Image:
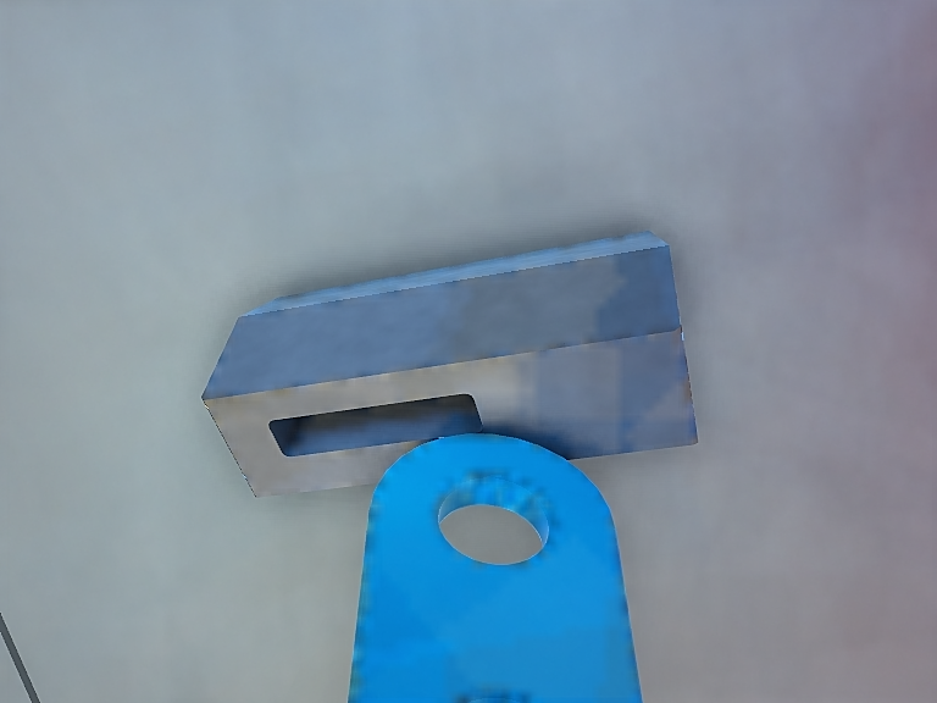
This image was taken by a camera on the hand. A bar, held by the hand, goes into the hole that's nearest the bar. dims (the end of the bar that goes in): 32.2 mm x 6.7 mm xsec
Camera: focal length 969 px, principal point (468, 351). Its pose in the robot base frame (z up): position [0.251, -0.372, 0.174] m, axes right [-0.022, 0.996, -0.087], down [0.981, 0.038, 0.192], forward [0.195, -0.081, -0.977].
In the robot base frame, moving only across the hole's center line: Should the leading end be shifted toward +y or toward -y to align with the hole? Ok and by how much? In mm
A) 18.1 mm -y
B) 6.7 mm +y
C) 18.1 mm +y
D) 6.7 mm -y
A
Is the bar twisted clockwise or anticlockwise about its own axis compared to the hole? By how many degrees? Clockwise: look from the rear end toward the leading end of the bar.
21 degrees clockwise
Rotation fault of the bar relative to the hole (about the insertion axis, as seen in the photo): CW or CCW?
CW
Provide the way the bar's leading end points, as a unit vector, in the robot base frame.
[-0.45, -0.09, -0.89]
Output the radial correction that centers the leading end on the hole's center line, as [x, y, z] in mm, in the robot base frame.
[-1.2, -18.1, 0.6]
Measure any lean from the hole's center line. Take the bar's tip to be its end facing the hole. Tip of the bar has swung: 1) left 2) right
1
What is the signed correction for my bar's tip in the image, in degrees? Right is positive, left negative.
5°
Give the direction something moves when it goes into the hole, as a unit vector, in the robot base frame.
[-0.45, 0.00, -0.89]
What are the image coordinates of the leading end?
(489, 446)
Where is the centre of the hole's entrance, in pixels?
(374, 426)
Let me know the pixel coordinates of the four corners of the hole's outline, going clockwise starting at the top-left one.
(265, 421), (471, 392), (484, 431), (284, 457)
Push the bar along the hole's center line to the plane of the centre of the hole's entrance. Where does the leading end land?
(490, 437)
